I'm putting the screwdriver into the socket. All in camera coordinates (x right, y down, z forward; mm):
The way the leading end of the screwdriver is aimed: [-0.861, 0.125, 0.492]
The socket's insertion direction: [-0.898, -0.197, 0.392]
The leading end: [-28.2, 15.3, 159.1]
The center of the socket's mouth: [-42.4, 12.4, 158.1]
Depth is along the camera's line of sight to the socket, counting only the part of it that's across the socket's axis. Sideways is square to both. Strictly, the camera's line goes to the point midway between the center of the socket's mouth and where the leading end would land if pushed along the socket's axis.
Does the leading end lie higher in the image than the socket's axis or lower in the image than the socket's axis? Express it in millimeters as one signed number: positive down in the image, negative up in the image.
-1
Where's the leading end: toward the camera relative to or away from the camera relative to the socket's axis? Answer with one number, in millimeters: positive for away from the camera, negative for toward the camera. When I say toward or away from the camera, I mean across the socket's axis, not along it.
6
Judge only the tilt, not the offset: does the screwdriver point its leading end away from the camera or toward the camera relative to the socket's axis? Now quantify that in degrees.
Away, 11°
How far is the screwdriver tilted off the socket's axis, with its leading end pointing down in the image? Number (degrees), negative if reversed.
16
